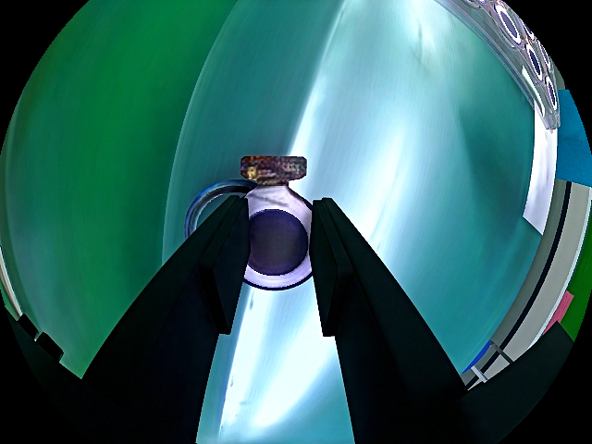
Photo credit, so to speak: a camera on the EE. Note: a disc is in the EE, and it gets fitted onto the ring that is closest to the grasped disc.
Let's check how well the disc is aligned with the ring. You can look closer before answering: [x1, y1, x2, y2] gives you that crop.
[120, 40, 430, 350]
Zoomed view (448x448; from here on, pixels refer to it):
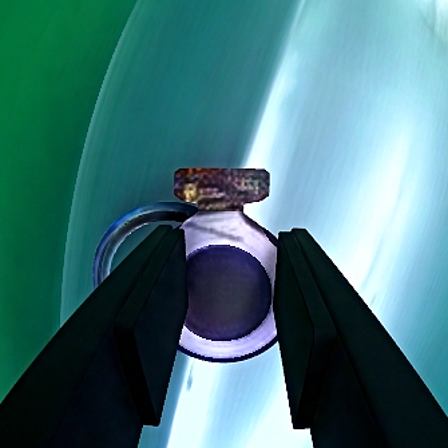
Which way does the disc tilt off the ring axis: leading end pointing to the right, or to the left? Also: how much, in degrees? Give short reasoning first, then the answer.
Leading end at [220, 268]
10 mm back along its center line: [218, 279]
If it were straight, that would be at [221, 280]
The difference has a component of 3.4 px to the left
At about 4.09 px/mm, that's 3.4 / 4.09 = 0.8 mm
Its rear end leans asin(0.8 / 10) = 5° that way, so its leading end points to the right
Answer: 5° right
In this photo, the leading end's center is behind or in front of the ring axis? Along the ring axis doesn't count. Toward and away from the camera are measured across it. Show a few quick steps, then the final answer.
Leading end at [220, 268], ring at [166, 285]
Gap along the axis ≈ 5.2 mm
Pushed straight on, it lands at [220, 263]
Its miss has a component of 33.7 px toward the viewer
Scale that way ≈ 3.22 px/mm
Offset = 33.7 / 3.22 = 10.5 mm
Answer: in front
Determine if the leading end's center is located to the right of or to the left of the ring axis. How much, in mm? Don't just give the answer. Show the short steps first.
Leading end at [220, 268], ring at [166, 285]
Gap along the axis ≈ 5.2 mm
Pushed straight on, it lands at [220, 263]
Its miss has a component of 47.7 px to the right
Scale that way ≈ 3.38 px/mm
Offset = 47.7 / 3.38 = 14.1 mm
Answer: 14.1 mm right
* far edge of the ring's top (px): [155, 353]
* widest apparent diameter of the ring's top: 159 px
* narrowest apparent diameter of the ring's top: 149 px
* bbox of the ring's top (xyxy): [91, 203, 248, 355]
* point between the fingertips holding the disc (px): [230, 270]
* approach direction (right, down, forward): [-0.12, -0.27, 0.95]
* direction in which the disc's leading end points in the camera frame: [-0.05, -0.24, 0.97]
